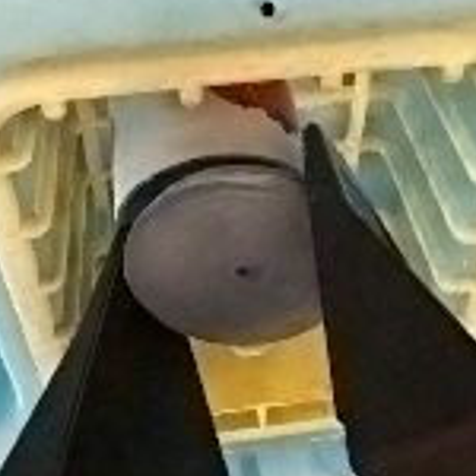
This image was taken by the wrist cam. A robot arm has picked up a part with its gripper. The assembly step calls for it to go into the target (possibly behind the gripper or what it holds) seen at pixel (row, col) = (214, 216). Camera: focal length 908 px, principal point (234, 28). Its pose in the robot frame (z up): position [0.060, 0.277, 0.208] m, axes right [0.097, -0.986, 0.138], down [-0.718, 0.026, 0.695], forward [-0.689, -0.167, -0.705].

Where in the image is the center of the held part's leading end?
(241, 242)
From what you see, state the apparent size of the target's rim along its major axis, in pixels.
191
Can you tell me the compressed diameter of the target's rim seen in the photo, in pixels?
108
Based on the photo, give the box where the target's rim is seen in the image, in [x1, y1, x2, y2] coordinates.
[121, 155, 310, 265]
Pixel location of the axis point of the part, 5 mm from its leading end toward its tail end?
(242, 260)
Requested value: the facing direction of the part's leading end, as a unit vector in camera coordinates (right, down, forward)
[0.00, -0.53, 0.85]
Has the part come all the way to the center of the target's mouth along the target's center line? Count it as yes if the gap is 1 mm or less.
no
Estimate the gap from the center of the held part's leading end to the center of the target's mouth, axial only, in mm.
14.5
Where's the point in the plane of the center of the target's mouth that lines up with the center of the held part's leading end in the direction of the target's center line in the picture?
(232, 183)
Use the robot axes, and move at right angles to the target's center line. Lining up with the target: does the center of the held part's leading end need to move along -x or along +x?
-x
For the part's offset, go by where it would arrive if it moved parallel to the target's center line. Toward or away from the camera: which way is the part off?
Toward the camera
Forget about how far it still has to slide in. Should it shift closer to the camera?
No
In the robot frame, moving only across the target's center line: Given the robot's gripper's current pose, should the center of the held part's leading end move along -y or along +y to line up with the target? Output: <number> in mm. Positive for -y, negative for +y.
-2.3
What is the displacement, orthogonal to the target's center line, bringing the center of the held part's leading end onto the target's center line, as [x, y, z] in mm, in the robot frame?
[-11.2, 2.3, 0.0]
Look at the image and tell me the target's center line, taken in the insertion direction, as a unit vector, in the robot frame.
[0.00, 0.00, -1.00]
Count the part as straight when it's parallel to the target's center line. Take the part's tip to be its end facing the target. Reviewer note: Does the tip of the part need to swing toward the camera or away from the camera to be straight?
The tip needs to swing 13° toward the camera.
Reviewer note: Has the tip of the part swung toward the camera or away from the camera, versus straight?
The tip has swung 13° away from the camera.
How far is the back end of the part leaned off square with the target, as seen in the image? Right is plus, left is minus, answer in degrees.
-7°
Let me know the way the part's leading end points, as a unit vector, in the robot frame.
[-0.20, -0.16, -0.97]
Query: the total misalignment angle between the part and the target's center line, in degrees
15
